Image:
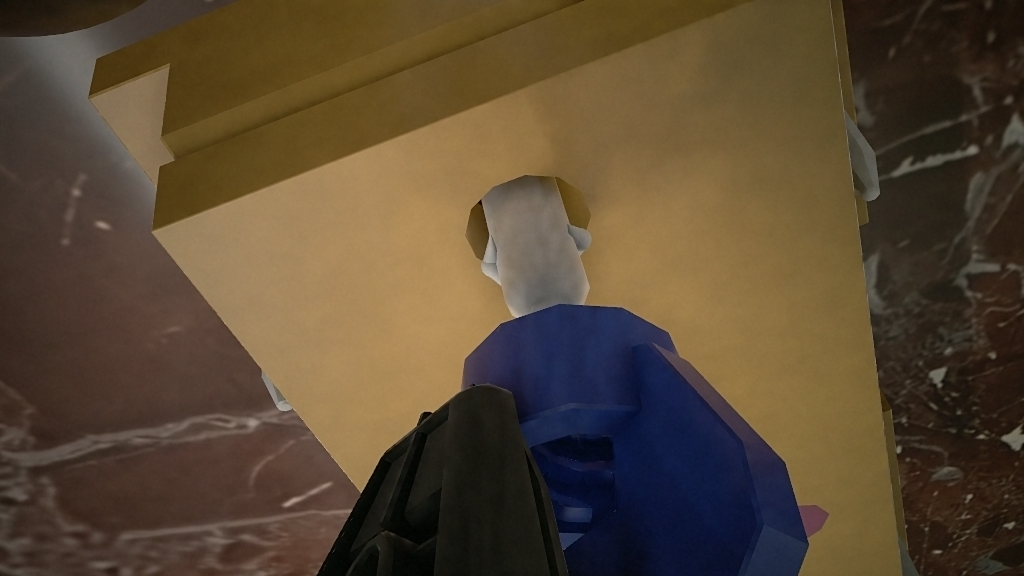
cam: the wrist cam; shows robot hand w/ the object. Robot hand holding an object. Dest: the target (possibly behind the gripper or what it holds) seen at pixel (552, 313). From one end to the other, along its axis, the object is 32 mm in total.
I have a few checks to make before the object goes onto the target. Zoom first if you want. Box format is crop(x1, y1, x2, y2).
crop(310, 46, 840, 576)
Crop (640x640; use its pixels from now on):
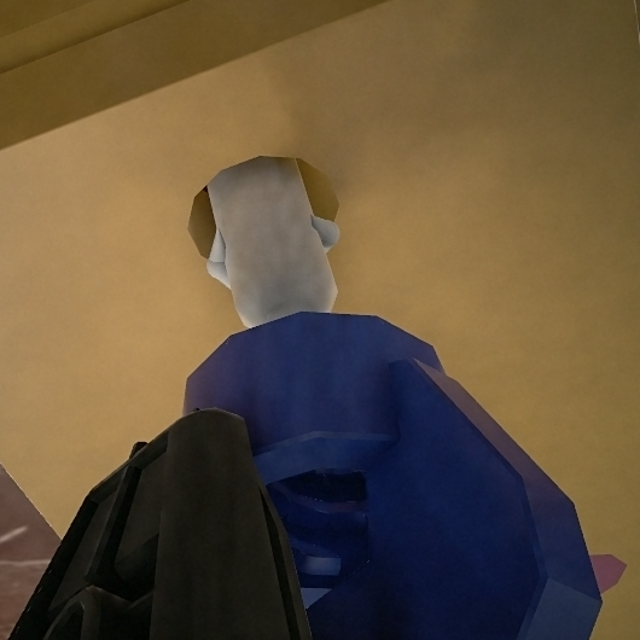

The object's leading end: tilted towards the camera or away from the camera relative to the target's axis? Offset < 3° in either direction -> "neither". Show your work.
Leading end at (315, 404)
10 mm back along its center line: (327, 506)
If it were straight, that would be at (343, 505)
The difference has a component of 3.1 px towards the camera
At about 7.99 px/mm, that's 3.1 / 7.99 = 0.4 mm
Its tail end leans asin(0.4 / 10) = 2° that way, so its leading end points away from the camera
=> neither

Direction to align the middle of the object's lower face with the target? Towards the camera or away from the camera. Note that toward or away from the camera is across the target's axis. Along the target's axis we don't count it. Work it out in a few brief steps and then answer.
Leading end at (315, 404), target at (293, 323)
Gap along the axis ≈ 12.1 mm
Pushed straight on, it lands at (286, 299)
Its miss has a component of 24.3 px towards the camera
Scale that way ≈ 8.03 px/mm
Offset = 24.3 / 8.03 = 3.0 mm
=> away

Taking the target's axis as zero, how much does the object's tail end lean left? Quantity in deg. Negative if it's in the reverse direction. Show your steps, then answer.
Leading end at (315, 404)
10 mm back along its center line: (327, 506)
If it were straight, that would be at (343, 505)
The difference has a component of 15.7 px left
At about 13.62 px/mm, that's 15.7 / 13.62 = 1.2 mm
Its tail end leans asin(1.2 / 10) = 7° that way, so its leading end points right
=> 7
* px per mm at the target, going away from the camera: 7.9
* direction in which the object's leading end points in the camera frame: [-0.04, -0.68, 0.73]
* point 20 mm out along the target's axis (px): (343, 506)
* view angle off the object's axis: 48°
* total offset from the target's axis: 3.0 mm
